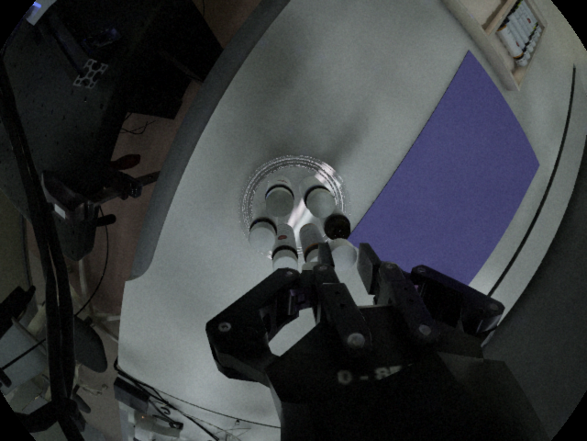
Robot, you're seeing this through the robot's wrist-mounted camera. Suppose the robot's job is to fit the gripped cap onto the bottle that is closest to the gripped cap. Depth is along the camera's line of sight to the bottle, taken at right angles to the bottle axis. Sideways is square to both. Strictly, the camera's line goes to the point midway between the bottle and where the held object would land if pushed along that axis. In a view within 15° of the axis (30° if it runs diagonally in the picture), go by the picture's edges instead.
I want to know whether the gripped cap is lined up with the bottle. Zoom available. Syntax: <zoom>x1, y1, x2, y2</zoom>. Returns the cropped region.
<zoom>280, 190, 380, 290</zoom>
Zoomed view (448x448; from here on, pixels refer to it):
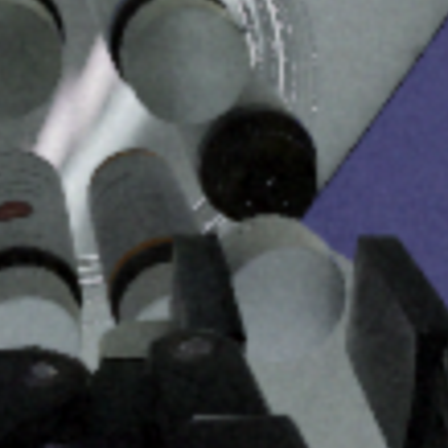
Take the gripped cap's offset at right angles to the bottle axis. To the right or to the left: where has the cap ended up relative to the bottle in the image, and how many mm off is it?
To the left, 8.7 mm
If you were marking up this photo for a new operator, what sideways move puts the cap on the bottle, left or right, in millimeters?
Right, 8.7 mm
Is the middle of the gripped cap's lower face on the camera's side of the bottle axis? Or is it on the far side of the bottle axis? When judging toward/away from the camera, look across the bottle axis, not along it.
far side
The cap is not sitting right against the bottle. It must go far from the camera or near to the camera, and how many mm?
Near to the camera, by 3.0 mm.
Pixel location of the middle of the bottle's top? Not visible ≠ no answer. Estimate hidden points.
[271, 186]
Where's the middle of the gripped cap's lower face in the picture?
[264, 270]
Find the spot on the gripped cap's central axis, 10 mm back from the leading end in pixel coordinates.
[279, 296]
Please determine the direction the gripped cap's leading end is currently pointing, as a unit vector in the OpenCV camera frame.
[-0.06, -0.30, 0.95]
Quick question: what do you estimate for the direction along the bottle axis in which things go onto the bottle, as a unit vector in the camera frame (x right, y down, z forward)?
[-0.06, -0.32, 0.95]
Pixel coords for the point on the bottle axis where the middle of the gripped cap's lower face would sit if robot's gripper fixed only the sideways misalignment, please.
[300, 231]
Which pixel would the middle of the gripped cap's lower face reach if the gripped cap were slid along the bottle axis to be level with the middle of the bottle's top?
[238, 222]
